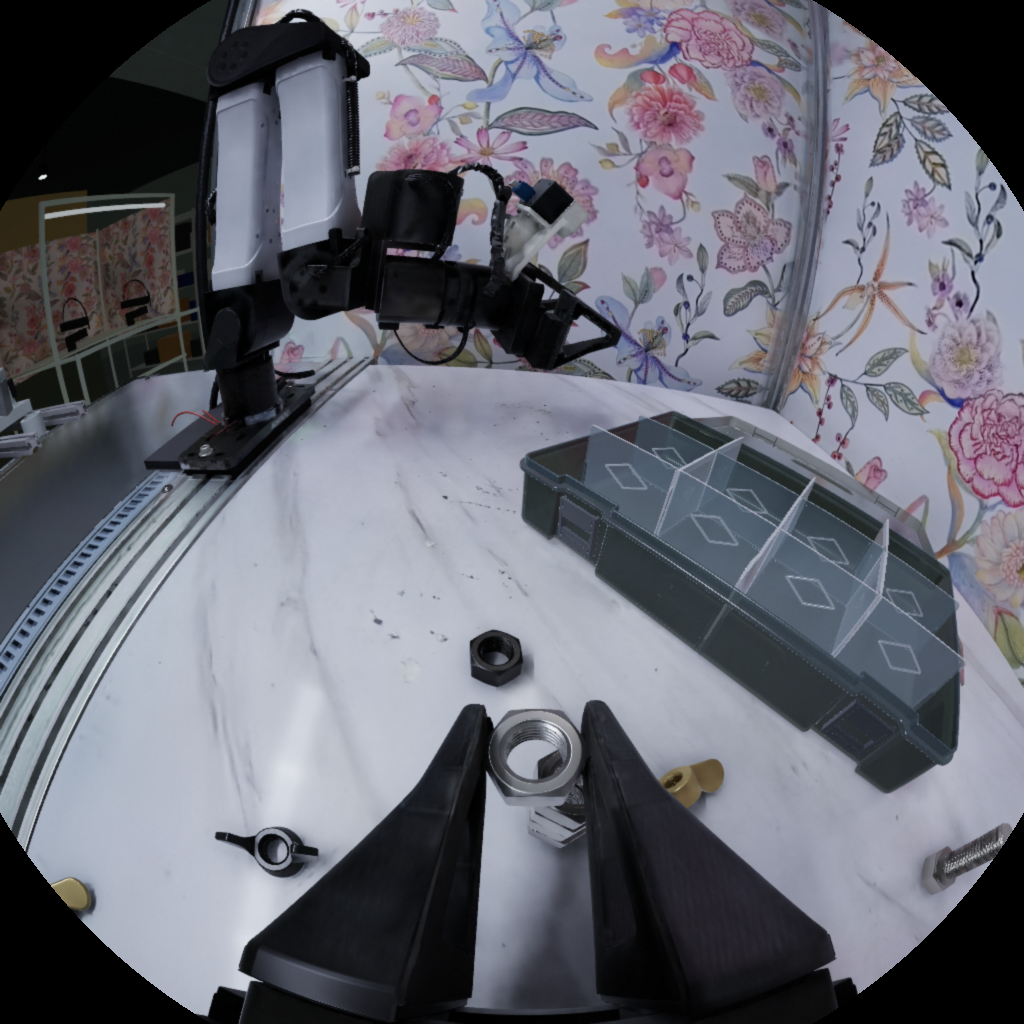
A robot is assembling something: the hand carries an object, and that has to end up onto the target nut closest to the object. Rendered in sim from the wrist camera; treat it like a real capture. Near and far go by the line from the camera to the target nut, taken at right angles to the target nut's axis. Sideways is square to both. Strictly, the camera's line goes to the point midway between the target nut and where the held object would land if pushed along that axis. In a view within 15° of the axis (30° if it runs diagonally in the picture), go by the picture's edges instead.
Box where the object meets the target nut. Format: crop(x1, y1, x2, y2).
crop(320, 620, 610, 910)
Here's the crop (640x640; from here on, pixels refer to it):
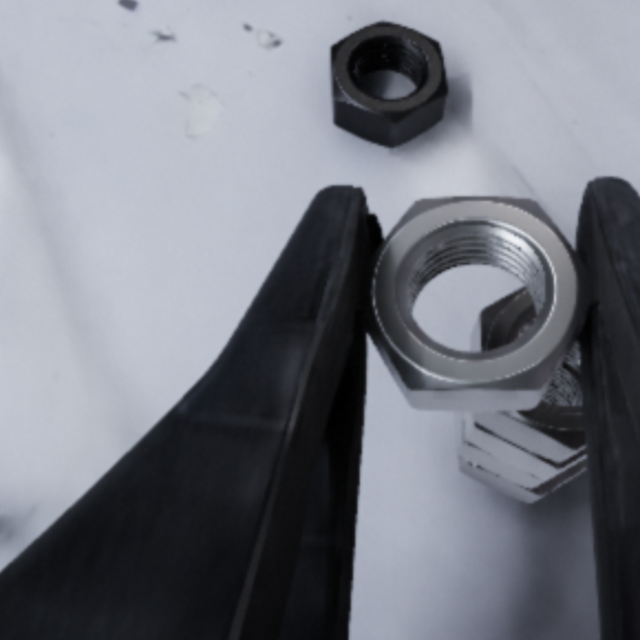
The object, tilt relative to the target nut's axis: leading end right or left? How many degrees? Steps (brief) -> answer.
Leading end at (473, 321)
10 mm back along its center line: (475, 293)
If it were straight, that would be at (485, 292)
The difference has a component of 8.1 px left
At about 9.06 px/mm, that's 8.1 / 9.06 = 0.9 mm
Its upper end leans asin(0.9 / 10) = 5° that way, so its leading end points right
So: 5 degrees right
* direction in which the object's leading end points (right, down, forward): [0.03, 0.81, 0.59]
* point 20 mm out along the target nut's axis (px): (608, 298)
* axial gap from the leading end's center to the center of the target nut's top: 10.9 mm
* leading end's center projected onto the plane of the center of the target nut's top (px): (463, 348)
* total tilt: 7 degrees
